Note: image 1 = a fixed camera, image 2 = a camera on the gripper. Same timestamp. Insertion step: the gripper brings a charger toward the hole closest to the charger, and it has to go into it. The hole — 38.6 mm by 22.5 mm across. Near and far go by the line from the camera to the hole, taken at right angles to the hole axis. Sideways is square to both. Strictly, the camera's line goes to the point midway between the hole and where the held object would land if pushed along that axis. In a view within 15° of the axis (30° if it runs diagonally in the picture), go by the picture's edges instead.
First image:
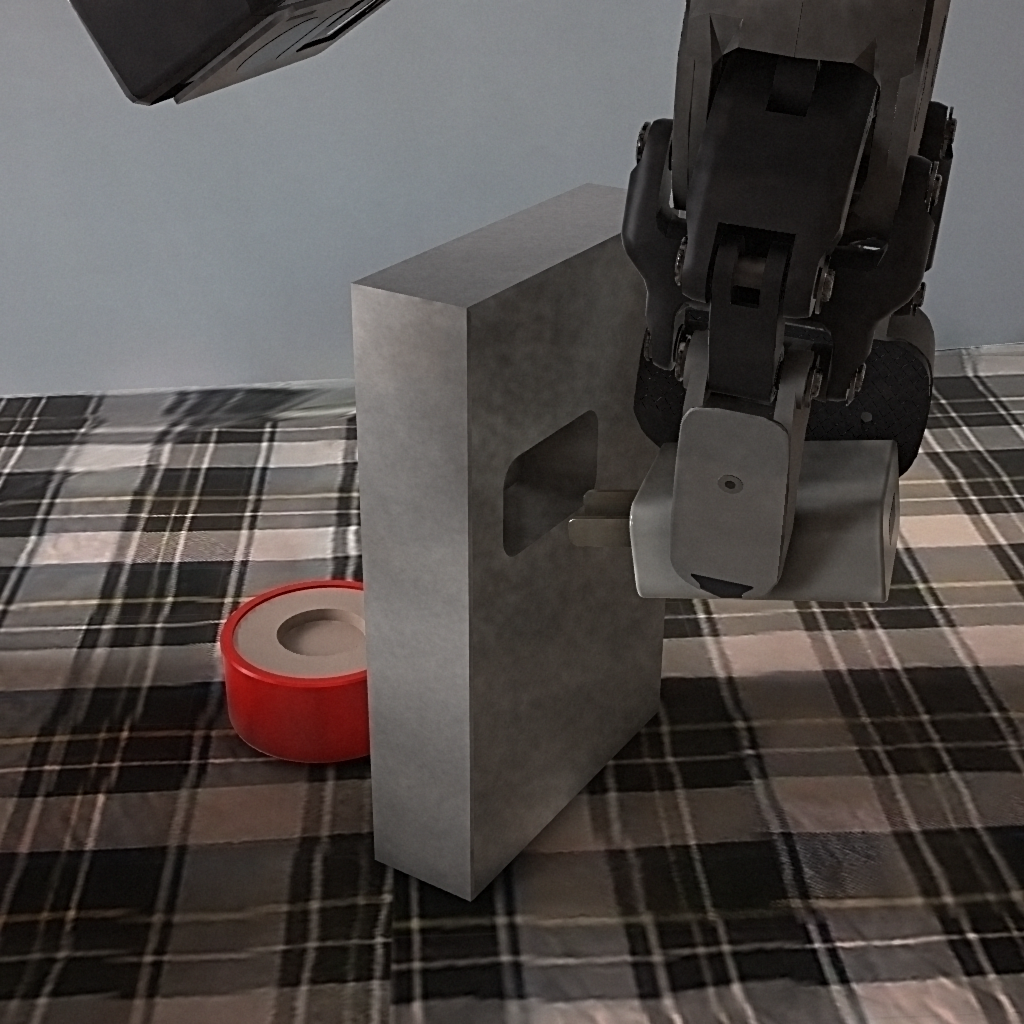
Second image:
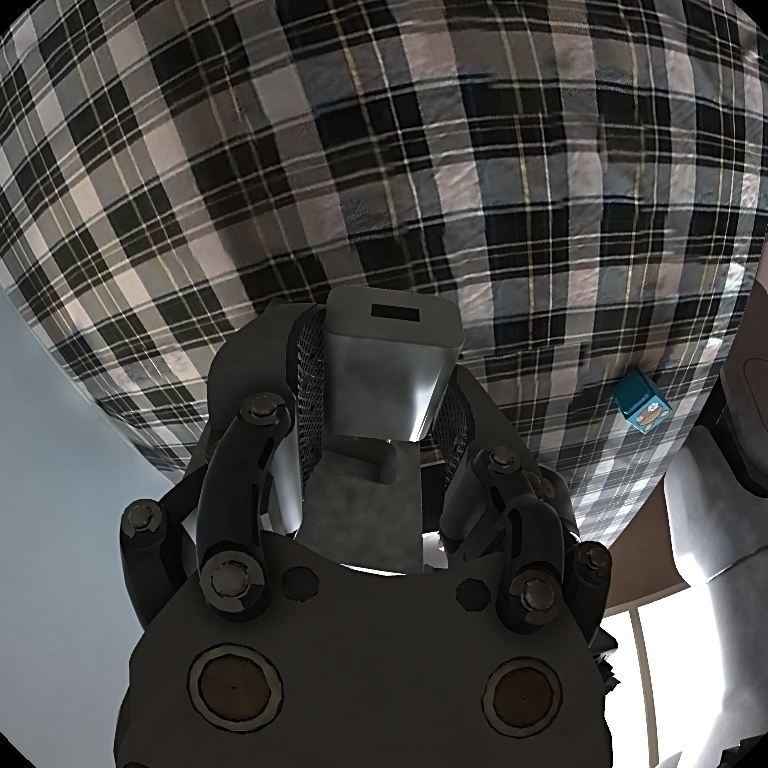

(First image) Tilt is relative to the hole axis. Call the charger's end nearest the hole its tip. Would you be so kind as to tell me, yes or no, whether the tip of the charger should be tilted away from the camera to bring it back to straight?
Yes
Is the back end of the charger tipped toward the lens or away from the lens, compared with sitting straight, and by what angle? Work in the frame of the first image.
Away from the lens, 9°
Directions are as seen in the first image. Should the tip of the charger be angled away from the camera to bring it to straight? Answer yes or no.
yes
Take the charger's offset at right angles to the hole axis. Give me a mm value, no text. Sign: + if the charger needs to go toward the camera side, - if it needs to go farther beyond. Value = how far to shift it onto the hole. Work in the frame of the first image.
-2.0
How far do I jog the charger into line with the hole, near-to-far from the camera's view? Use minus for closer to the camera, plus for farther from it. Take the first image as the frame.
+2.0 mm
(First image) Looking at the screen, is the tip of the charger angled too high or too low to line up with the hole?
Too low
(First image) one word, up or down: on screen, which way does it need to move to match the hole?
up
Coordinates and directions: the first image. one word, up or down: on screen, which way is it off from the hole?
down
